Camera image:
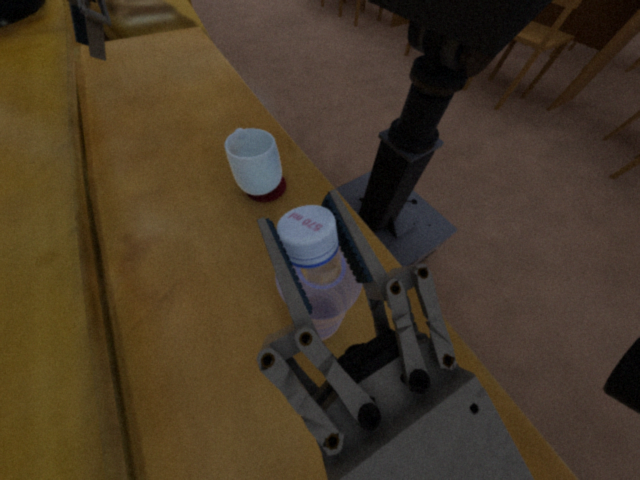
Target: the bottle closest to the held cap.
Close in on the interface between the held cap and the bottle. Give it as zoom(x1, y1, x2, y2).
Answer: zoom(260, 190, 360, 290)
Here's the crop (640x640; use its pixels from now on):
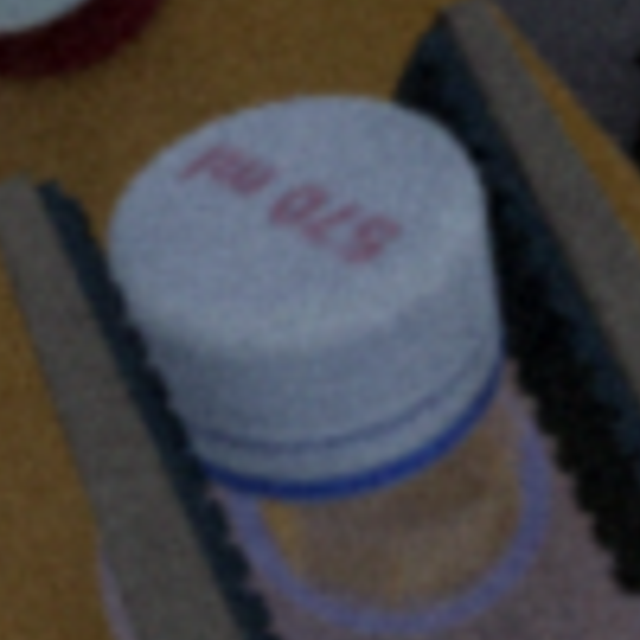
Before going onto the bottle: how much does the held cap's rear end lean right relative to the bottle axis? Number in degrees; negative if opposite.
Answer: -9
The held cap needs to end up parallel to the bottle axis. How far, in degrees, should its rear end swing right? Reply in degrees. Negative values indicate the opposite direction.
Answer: 9
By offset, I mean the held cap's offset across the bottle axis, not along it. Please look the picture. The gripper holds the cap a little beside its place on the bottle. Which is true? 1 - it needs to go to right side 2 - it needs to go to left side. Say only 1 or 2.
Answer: 1
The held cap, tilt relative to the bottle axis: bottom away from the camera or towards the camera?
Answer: towards
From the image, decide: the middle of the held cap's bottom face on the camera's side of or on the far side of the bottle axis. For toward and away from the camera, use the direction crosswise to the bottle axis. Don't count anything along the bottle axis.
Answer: far side
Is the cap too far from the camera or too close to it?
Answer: Too far from the camera, by 2.5 mm.
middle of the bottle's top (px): (385, 421)
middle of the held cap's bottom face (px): (330, 366)
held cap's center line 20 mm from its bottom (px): (290, 207)
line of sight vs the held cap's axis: 45°
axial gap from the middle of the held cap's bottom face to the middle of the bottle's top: 0.0069 m
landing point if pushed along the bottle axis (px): (330, 397)
